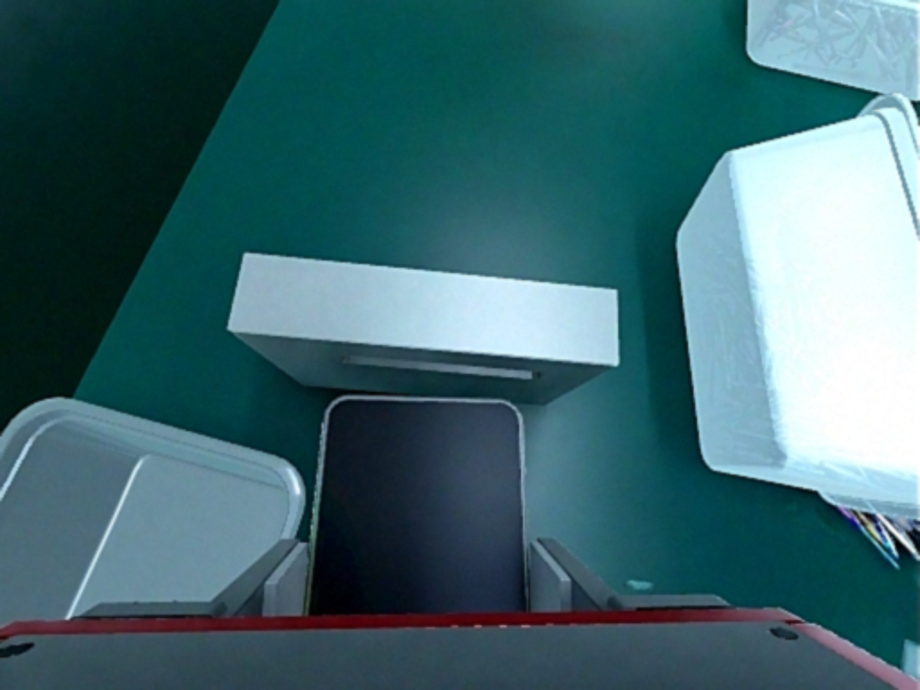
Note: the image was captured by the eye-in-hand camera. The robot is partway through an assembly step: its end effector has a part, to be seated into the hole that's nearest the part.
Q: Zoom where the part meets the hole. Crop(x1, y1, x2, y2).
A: crop(230, 290, 630, 690)
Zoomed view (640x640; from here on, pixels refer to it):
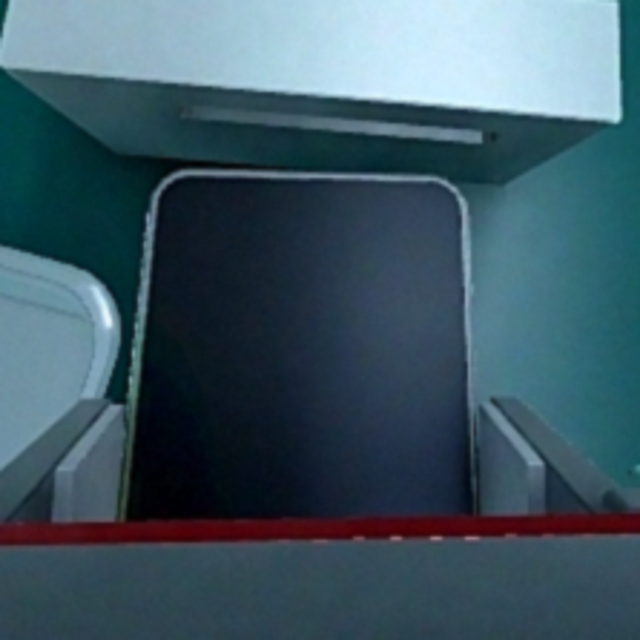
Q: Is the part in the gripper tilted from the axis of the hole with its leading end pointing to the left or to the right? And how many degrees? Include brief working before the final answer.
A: Leading end at [312, 173]
50 mm back along its center line: [305, 387]
If it were straight, that would be at [292, 386]
The difference has a component of 13.3 px to the right
At about 4.34 px/mm, that's 13.3 / 4.34 = 3.1 mm
Its back end leans asin(3.1 / 50) = 4° that way, so its leading end points to the left
Final answer: left, 4 deg
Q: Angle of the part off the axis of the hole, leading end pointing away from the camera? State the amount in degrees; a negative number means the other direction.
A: +4
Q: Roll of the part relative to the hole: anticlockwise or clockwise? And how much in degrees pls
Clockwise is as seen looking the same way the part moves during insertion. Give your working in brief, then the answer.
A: Across its leading end, its midline runs from [173, 169] to [446, 176]
Matched to the hole, that would run from [173, 170] to [447, 176]
So it's rolled about 1° clockwise
Final answer: clockwise, 1 deg
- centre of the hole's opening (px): [339, 125]
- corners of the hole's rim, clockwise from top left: [170, 104], [505, 133], [491, 144], [180, 117]
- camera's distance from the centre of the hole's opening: 18.1 cm
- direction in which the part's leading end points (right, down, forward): [0.00, -0.94, 0.34]
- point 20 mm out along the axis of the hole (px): [332, 205]
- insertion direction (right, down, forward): [0.07, -0.96, 0.28]
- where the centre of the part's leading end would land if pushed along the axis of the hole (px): [316, 127]
